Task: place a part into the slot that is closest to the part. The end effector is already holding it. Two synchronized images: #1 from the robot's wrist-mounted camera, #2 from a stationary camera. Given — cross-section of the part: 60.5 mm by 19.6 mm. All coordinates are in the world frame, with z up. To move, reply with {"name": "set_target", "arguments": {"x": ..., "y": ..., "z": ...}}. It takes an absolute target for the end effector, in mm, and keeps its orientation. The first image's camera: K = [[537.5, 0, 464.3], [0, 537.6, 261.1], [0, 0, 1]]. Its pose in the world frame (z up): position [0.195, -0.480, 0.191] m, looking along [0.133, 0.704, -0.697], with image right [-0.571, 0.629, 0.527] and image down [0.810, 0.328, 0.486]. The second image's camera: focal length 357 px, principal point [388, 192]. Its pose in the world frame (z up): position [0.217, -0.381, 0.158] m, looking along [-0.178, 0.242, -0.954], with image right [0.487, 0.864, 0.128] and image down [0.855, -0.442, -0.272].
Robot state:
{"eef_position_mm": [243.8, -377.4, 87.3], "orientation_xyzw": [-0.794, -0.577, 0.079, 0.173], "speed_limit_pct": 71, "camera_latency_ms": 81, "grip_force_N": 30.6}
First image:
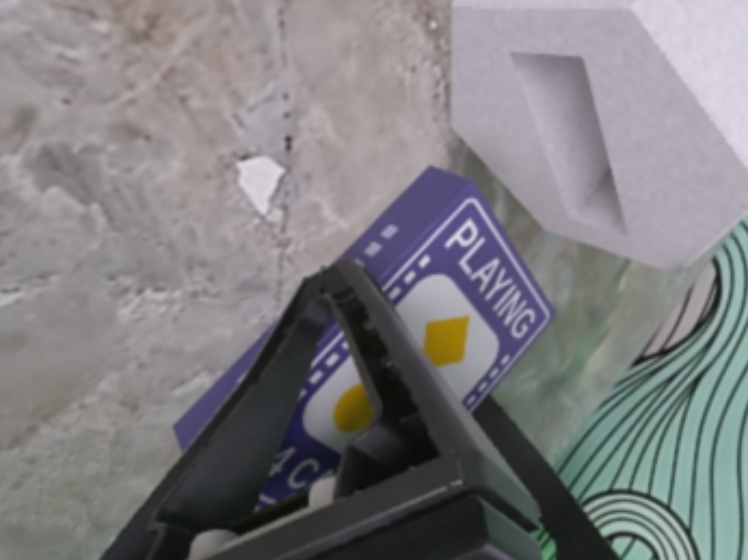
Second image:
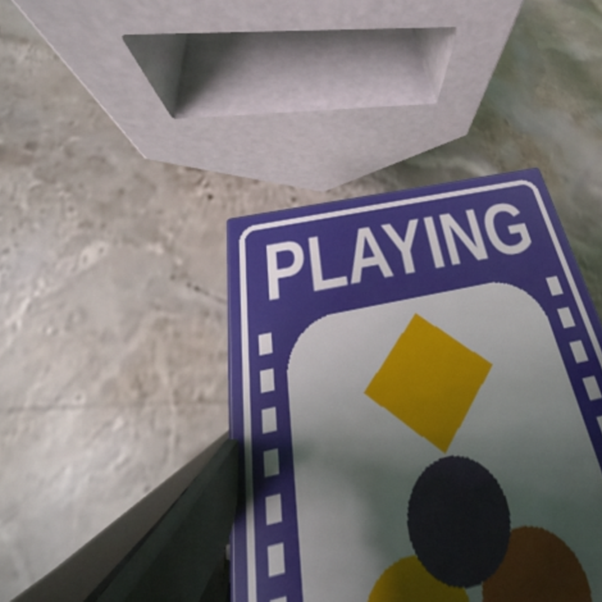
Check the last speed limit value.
71%
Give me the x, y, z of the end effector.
[243.8, -377.4, 87.3]
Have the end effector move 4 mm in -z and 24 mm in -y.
{"name": "set_target", "arguments": {"x": 243.8, "y": -401.4, "z": 83.3}}
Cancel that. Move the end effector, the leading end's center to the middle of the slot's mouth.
{"name": "set_target", "arguments": {"x": 210.8, "y": -379.6, "z": 92.5}}
